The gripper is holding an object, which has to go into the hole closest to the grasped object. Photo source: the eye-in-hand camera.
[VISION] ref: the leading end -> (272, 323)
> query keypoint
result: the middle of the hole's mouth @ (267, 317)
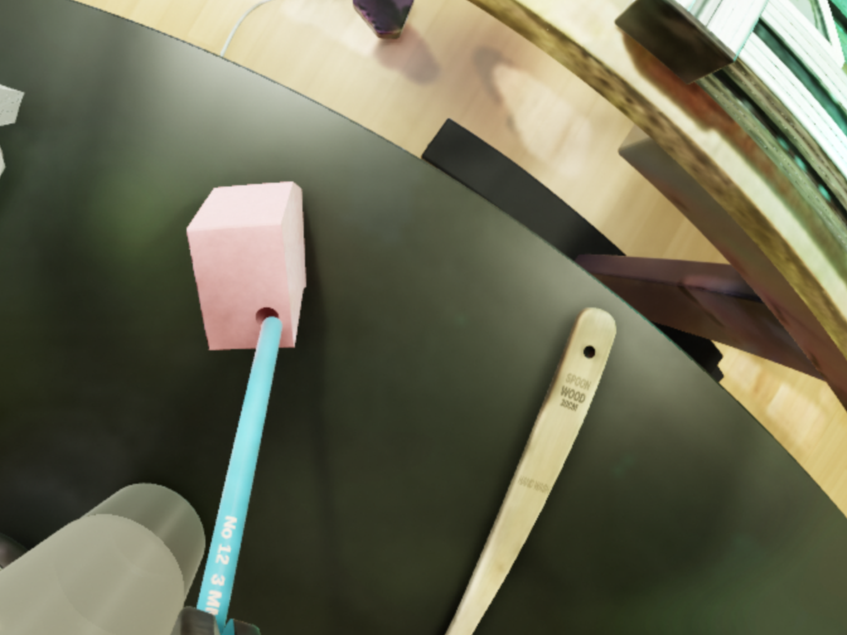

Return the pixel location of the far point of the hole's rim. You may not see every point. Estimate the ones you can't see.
(265, 327)
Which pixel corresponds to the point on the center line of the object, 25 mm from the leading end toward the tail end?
(263, 367)
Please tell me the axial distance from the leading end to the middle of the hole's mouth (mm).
4.3
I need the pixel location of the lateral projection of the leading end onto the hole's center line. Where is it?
(265, 323)
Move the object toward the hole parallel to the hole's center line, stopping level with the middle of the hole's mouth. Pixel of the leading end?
(274, 317)
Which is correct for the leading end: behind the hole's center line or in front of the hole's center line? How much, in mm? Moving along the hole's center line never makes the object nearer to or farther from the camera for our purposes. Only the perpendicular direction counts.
0.5 mm in front
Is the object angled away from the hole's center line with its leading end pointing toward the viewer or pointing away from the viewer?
Toward
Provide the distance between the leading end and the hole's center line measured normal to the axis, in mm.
2.4
